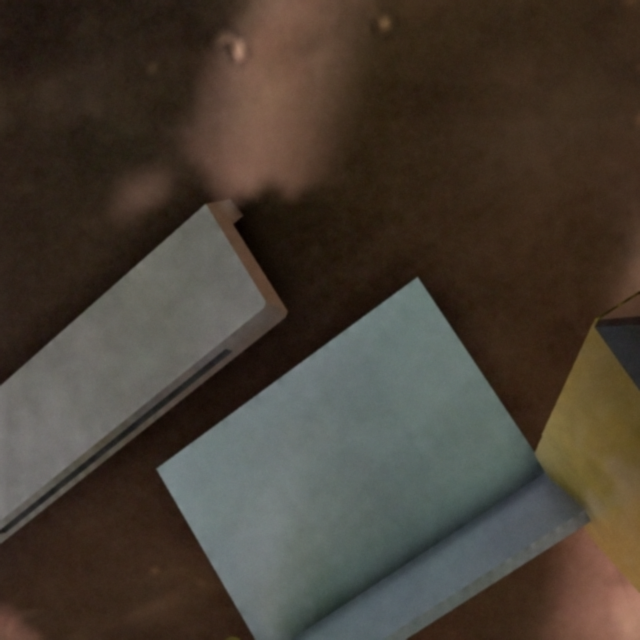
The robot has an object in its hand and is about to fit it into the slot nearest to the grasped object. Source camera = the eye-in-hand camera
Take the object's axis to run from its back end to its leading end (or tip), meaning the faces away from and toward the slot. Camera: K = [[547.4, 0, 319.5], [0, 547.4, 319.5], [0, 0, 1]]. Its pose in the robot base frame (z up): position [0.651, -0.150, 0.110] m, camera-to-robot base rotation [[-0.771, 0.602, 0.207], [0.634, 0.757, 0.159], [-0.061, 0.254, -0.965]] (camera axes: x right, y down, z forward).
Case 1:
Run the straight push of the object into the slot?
Not yet. Swing the object's back end 7° left and 14° to the near side, pivoting on its leading end. Twist it 5° counterclockwise, as seen from its back end. Move the object 31 mm left and 9 mm to the far side. Then guide it straight in.
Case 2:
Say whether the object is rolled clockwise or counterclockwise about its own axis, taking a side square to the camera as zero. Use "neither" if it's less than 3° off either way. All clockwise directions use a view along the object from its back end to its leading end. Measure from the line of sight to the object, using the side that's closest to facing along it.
Counterclockwise
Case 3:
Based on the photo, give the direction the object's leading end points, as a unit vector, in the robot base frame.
[-0.01, -0.96, -0.28]
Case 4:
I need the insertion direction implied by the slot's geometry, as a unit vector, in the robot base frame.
[0.00, -0.85, -0.53]
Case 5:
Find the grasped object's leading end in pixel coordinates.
x=282, y=376
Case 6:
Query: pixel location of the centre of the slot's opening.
x=107, y=447
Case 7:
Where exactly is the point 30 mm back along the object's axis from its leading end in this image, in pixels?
x=388, y=526
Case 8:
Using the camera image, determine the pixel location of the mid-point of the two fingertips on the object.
x=406, y=586
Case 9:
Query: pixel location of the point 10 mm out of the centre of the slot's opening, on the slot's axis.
x=129, y=499
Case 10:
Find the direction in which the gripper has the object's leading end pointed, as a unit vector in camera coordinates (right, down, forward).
[-0.58, -0.81, 0.11]
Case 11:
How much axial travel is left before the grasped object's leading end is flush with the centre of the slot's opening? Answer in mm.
6 mm
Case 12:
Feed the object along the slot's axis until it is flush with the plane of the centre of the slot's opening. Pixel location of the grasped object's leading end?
x=265, y=345
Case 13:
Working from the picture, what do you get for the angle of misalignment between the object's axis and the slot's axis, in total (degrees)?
16°
